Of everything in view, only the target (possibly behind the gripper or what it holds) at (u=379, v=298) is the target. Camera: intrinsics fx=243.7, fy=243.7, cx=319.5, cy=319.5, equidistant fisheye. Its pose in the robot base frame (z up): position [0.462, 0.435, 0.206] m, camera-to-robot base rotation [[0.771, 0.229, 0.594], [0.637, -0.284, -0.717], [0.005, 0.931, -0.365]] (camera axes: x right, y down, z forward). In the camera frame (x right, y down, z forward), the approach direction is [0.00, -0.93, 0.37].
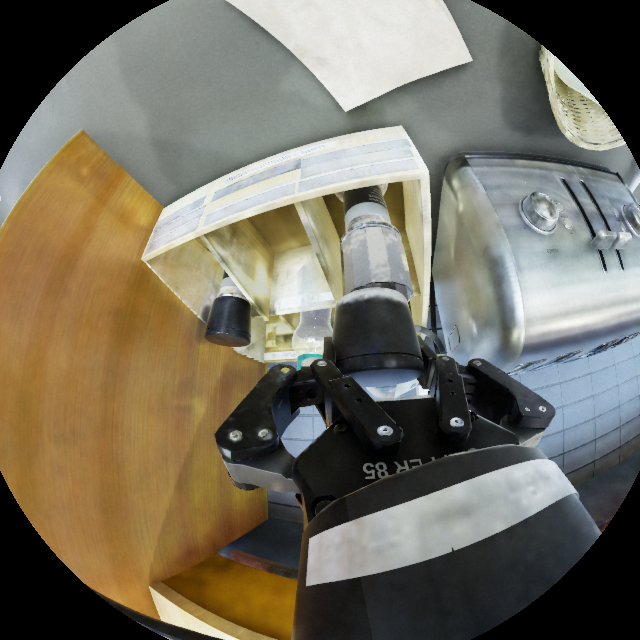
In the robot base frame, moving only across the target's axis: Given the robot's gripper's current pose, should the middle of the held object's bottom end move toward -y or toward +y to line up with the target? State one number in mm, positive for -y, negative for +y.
-2.9

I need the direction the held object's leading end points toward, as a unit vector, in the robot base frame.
[0.05, -0.03, -1.00]

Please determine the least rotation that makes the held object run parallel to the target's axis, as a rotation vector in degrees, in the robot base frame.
[2, 3, 0]

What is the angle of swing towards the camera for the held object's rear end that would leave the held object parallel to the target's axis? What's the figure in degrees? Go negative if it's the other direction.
-3

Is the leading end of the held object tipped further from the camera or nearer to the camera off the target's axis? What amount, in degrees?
Further, 3°

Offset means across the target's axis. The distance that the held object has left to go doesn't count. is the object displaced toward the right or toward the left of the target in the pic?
toward the left

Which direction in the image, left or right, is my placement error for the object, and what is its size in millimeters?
Left, 6.2 mm

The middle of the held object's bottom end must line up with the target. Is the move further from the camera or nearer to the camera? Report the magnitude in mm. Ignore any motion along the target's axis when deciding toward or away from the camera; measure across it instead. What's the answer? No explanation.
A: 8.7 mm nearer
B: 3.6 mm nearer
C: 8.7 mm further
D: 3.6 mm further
D

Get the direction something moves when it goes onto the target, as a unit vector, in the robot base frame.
[0.00, 0.00, -1.00]

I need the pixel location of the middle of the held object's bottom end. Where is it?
(371, 306)

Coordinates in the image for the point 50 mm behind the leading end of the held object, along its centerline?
(376, 377)

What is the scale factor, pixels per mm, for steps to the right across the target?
1.4

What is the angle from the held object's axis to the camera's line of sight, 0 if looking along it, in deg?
62°

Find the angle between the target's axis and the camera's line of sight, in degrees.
64°

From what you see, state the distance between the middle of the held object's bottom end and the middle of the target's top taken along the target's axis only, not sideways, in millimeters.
6.8 mm

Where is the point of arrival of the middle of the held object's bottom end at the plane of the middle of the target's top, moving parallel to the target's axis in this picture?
(370, 297)

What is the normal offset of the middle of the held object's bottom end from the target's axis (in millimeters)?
7.2 mm
